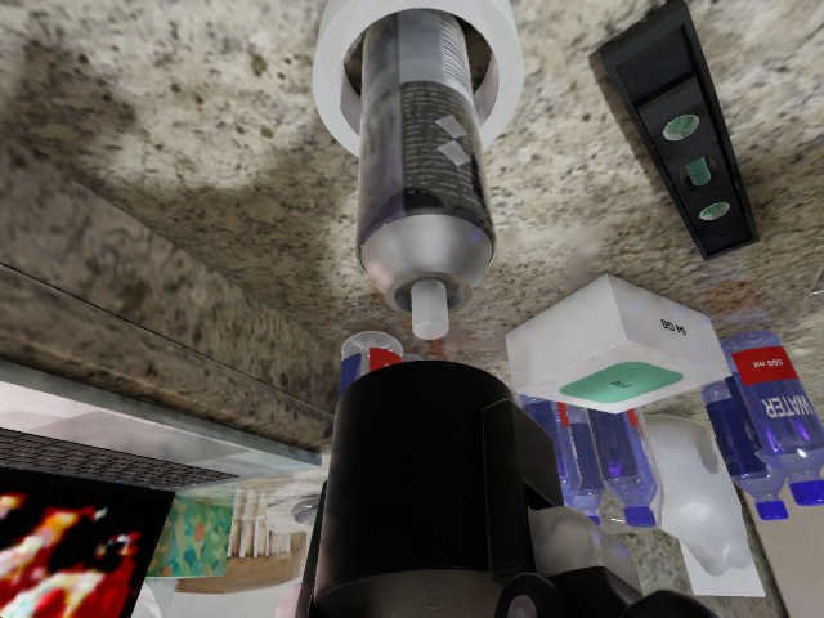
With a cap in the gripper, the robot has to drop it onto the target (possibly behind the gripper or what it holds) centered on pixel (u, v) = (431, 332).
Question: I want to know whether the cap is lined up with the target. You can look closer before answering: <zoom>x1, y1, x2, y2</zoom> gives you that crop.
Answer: <zoom>240, 200, 630, 590</zoom>
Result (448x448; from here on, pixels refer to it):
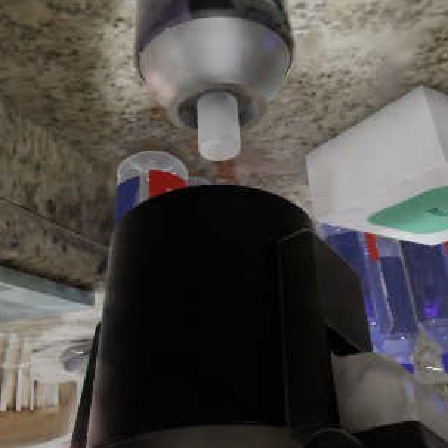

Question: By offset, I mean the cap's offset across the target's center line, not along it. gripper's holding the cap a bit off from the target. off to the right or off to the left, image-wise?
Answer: to the left

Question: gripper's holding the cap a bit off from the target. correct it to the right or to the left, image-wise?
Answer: to the right

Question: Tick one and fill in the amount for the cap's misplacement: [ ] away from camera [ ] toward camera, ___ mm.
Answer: Toward camera, 5 mm

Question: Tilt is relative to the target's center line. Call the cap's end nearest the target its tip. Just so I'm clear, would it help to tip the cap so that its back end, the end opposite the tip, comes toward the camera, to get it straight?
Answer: No

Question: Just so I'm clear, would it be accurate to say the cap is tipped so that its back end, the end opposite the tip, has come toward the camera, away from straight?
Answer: Yes
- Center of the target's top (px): (219, 153)
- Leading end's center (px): (213, 248)
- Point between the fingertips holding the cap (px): (217, 285)
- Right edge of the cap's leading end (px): (316, 243)
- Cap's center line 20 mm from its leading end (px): (217, 325)
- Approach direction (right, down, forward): [-0.03, -0.86, 0.51]
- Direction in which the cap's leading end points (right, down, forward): [-0.01, -0.70, 0.71]
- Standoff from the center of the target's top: 2.9 cm
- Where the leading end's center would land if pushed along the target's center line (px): (209, 146)
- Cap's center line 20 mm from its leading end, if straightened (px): (218, 332)
